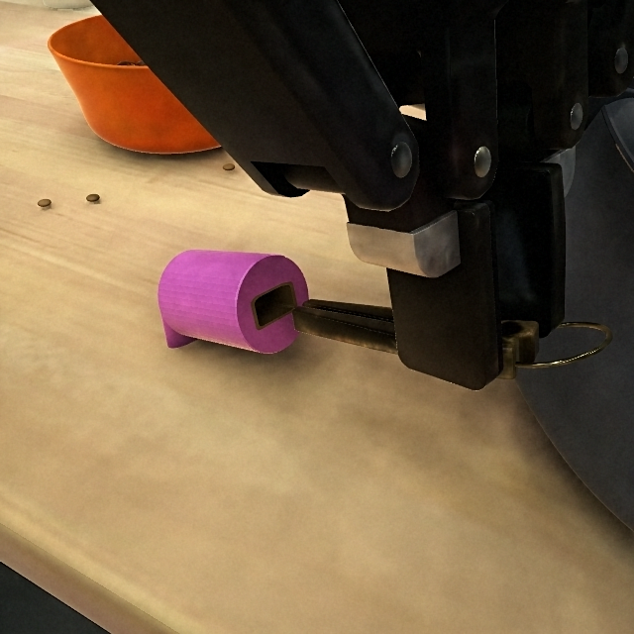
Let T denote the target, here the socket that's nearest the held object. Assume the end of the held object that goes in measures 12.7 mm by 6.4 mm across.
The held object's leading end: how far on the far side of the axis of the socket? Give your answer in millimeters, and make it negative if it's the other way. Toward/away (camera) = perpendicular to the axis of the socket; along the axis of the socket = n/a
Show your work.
Leading end at [300, 313], socket at [274, 304]
Gap along the axis ≈ 8.9 mm
Pushed straight in, it lands at [278, 310]
Its miss has a component of 5.0 px away from the camera
Scale that way ≈ 2.53 px/mm
Offset = 5.0 / 2.53 = 2.0 mm
Answer: 2.0
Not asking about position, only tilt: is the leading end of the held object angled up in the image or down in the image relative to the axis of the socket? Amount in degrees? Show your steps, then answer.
Leading end at [300, 313]
50 mm back along its center line: [462, 340]
If it were straight, that would be at [461, 338]
The difference has a component of 1.7 px down in the image
At about 4.51 px/mm, that's 1.7 / 4.51 = 0.4 mm
Its tail end leans asin(0.4 / 50) = 0° that way
Answer: 0 degrees
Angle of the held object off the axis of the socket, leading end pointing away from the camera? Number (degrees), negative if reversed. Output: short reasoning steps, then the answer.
If it were straight, the held object would be seen about 46° from end-on
It's seen about 47° from end-on
Its tail end leans 47 - 46 = 1° away from the camera, so its leading end points toward the camera
Answer: -1
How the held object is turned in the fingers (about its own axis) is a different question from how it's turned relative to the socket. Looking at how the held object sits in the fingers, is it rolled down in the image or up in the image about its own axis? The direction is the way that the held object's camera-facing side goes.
up
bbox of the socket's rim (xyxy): [255, 285, 293, 325]
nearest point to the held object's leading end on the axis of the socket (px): [296, 307]
